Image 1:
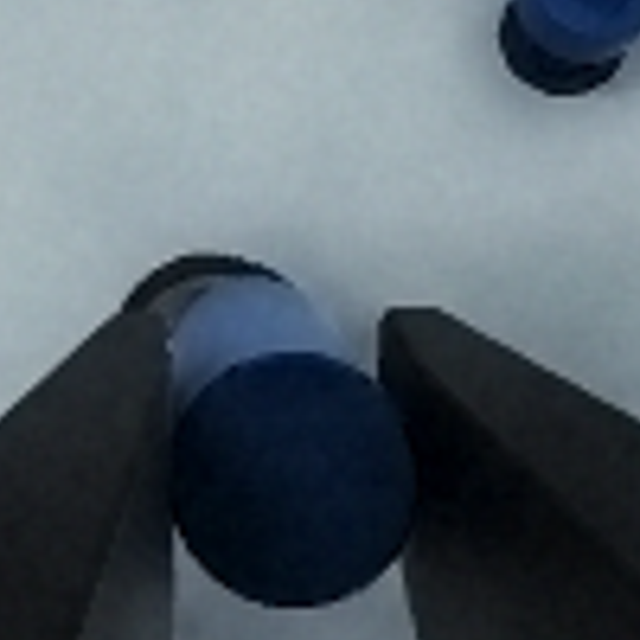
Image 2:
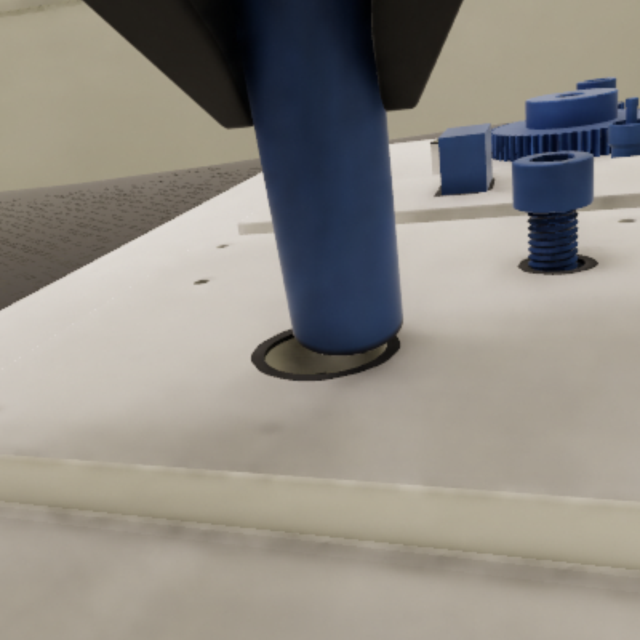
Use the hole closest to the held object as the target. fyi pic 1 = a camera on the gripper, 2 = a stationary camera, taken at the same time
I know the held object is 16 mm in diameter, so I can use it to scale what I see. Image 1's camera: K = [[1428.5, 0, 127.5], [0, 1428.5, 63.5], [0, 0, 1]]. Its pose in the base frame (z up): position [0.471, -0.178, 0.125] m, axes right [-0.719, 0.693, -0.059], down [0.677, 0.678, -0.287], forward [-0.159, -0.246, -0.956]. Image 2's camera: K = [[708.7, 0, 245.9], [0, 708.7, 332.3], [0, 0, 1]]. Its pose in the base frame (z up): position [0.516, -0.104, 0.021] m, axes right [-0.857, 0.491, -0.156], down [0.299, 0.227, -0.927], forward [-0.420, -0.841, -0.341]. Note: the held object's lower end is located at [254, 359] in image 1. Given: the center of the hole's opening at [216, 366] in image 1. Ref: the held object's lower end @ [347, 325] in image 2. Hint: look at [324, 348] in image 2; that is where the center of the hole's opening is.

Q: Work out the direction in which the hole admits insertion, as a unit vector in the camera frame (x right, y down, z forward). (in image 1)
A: [0.06, 0.29, 0.96]

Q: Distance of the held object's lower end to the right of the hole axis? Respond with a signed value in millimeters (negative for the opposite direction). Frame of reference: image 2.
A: 3.7

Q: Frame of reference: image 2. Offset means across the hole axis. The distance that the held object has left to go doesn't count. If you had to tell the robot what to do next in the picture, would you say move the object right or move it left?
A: I'd say move it left.

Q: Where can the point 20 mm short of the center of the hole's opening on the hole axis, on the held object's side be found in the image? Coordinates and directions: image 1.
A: [216, 346]

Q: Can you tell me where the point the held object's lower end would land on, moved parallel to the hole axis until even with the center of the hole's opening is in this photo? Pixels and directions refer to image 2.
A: [349, 346]

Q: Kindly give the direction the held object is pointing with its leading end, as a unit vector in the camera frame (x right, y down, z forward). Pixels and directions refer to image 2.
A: [0.19, 0.81, 0.55]

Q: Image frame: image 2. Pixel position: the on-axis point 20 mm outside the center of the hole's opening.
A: [307, 215]

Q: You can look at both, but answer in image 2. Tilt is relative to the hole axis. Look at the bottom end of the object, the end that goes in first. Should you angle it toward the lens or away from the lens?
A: toward

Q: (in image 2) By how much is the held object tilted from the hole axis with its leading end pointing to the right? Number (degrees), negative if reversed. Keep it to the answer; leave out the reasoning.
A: 1.2

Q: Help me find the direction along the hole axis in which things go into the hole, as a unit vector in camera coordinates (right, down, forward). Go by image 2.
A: [0.16, 0.93, 0.34]

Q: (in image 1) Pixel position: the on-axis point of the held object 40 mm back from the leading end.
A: [284, 451]

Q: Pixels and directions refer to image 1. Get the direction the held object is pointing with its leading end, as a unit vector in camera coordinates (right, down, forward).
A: [0.04, 0.05, 1.00]

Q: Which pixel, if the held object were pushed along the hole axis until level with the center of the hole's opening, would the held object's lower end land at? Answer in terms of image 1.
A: [253, 362]

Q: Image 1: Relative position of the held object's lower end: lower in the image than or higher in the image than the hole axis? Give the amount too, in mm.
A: higher, 0.3 mm

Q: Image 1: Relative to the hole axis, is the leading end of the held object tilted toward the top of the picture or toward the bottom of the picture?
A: up

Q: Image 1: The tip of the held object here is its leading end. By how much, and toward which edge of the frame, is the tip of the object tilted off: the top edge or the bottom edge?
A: 13.8° toward the top edge
